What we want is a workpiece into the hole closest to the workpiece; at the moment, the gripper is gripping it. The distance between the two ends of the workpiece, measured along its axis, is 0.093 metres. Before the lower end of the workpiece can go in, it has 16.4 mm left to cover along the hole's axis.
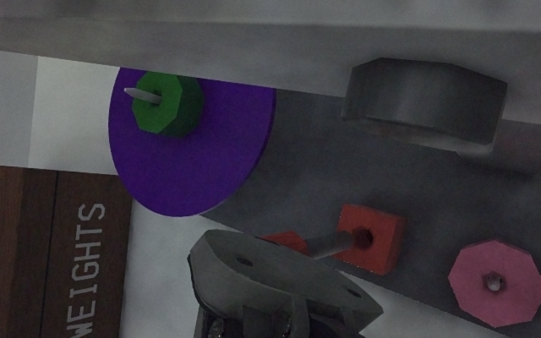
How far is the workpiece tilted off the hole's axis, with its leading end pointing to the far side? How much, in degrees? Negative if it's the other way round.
-12
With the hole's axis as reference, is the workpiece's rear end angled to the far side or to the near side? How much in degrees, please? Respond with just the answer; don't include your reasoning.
far side, 12 degrees
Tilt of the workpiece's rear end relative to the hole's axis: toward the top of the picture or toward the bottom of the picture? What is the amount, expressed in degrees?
down, 2 degrees
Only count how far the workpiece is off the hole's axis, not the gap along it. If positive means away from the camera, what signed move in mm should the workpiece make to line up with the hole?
-2.1 mm
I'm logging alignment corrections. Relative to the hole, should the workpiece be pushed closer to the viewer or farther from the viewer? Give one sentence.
It should be pushed closer to the viewer.
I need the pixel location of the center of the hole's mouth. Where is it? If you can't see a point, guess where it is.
[362, 238]
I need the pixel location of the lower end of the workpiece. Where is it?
[348, 238]
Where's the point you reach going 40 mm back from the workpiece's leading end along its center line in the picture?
[303, 251]
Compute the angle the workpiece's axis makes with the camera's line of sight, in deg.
32 degrees
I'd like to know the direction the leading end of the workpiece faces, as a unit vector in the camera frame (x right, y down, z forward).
[0.67, -0.01, 0.74]
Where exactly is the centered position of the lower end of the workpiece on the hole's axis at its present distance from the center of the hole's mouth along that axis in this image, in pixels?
[352, 241]
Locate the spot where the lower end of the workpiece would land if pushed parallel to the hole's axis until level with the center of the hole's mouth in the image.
[358, 236]
